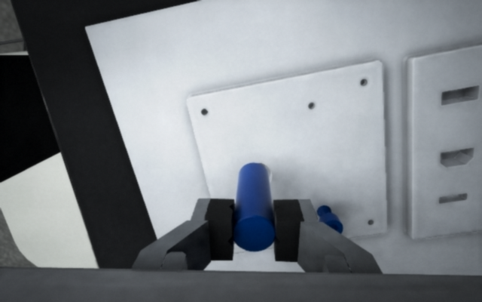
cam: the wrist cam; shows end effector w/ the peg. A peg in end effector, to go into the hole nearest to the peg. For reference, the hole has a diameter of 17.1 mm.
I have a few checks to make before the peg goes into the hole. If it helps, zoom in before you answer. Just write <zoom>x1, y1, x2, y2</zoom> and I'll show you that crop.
<zoom>190, 110, 350, 270</zoom>
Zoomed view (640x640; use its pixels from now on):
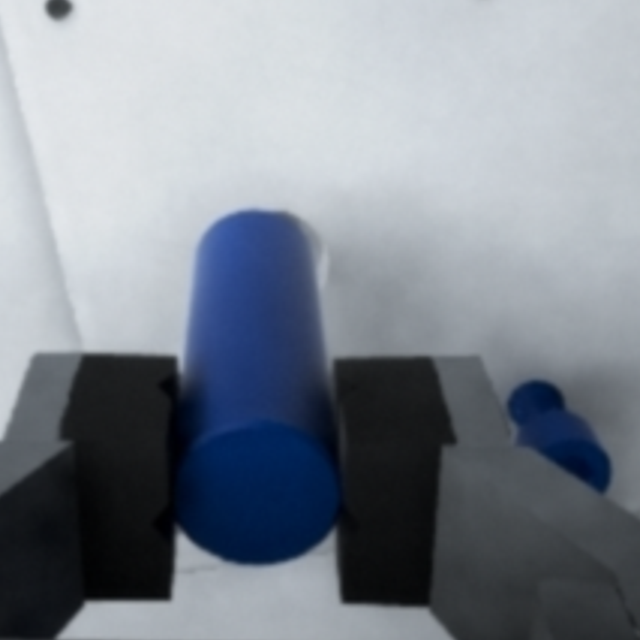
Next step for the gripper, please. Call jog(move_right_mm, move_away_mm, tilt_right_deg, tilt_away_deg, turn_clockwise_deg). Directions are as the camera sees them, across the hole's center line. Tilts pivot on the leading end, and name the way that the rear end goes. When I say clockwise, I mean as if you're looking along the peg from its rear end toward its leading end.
jog(2.5, 10.6, 0, -1, 0)
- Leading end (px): [254, 264]
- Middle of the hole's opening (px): [272, 263]
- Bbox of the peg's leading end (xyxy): [193, 208, 315, 318]
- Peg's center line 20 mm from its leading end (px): [255, 339]
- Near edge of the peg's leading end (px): [252, 208]
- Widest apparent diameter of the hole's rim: 110 px
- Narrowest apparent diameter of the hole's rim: 101 px
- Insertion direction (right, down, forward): [0.04, -0.33, 0.94]
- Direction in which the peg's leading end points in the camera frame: [0.04, -0.35, 0.94]
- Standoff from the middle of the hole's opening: 23.6 mm
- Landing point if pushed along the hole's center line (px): [253, 200]
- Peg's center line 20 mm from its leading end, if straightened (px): [255, 335]
